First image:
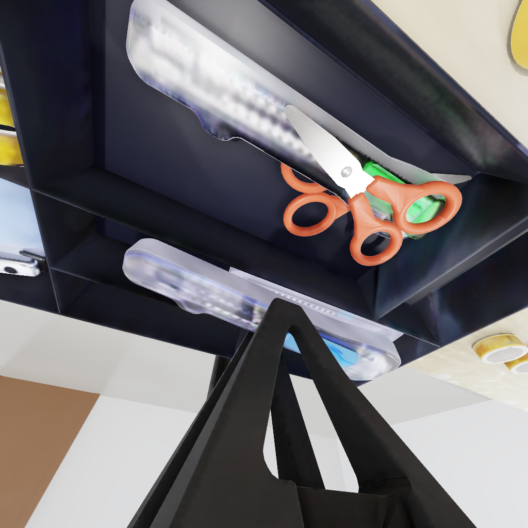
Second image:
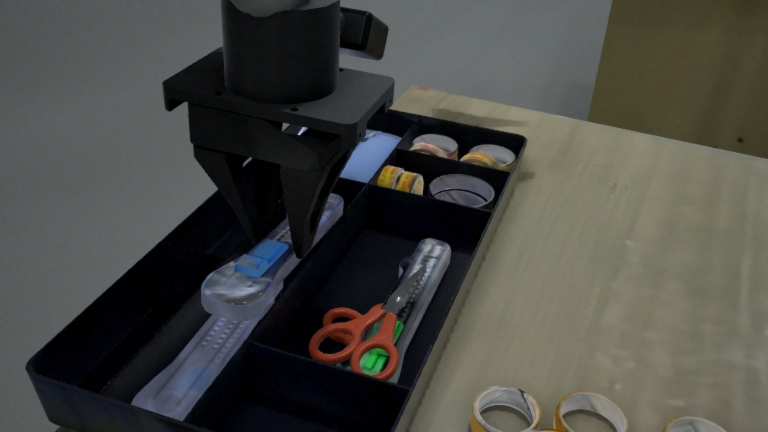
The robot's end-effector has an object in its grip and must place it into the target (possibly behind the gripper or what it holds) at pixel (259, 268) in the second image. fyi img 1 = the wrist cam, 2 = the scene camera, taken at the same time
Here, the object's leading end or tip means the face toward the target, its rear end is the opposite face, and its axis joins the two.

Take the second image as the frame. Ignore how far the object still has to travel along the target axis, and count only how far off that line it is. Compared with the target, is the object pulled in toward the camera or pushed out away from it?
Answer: Pushed out
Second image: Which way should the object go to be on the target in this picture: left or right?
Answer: left
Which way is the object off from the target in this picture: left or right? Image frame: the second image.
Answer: right
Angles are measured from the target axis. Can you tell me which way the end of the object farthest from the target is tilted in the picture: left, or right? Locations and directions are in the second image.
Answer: Right
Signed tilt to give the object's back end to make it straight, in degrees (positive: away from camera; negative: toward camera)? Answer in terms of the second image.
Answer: -5°
